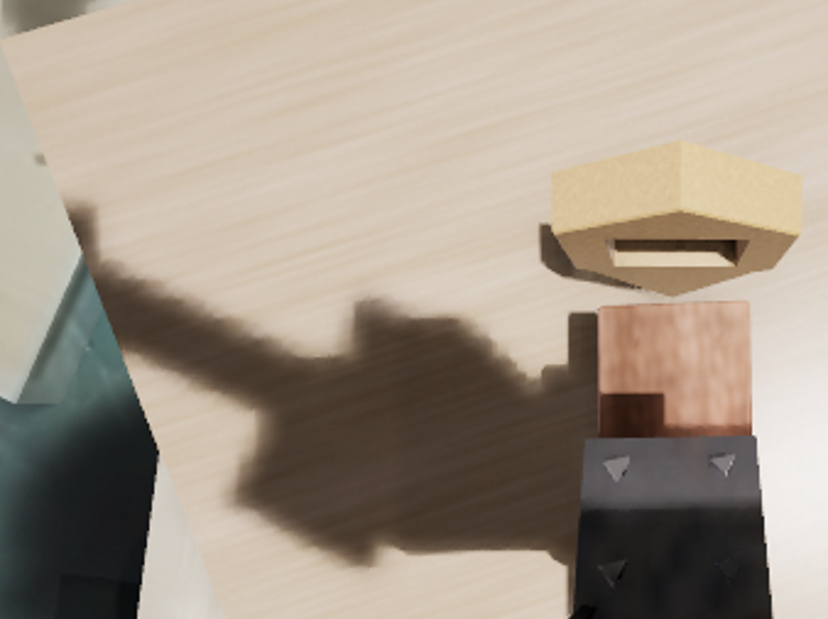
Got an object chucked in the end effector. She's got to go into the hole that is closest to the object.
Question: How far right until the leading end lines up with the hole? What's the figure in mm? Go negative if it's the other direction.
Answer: -0.7
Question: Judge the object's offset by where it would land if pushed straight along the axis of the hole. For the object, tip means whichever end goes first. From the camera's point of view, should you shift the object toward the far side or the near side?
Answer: The far side
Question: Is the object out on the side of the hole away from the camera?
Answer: No
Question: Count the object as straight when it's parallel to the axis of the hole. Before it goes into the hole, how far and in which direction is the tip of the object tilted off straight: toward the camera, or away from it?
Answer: 6° away from the camera
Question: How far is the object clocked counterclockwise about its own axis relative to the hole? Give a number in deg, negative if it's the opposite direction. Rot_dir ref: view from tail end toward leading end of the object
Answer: 8
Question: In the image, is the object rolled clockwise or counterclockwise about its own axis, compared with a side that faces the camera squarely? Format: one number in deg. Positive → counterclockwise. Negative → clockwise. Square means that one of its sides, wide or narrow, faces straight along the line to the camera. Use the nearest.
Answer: 6
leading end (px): [679, 317]
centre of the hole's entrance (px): [676, 254]
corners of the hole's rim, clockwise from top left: [604, 238], [750, 239], [736, 266], [613, 266]
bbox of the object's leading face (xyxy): [597, 299, 750, 332]
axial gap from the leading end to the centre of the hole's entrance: 21.1 mm
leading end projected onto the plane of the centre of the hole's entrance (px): [678, 241]
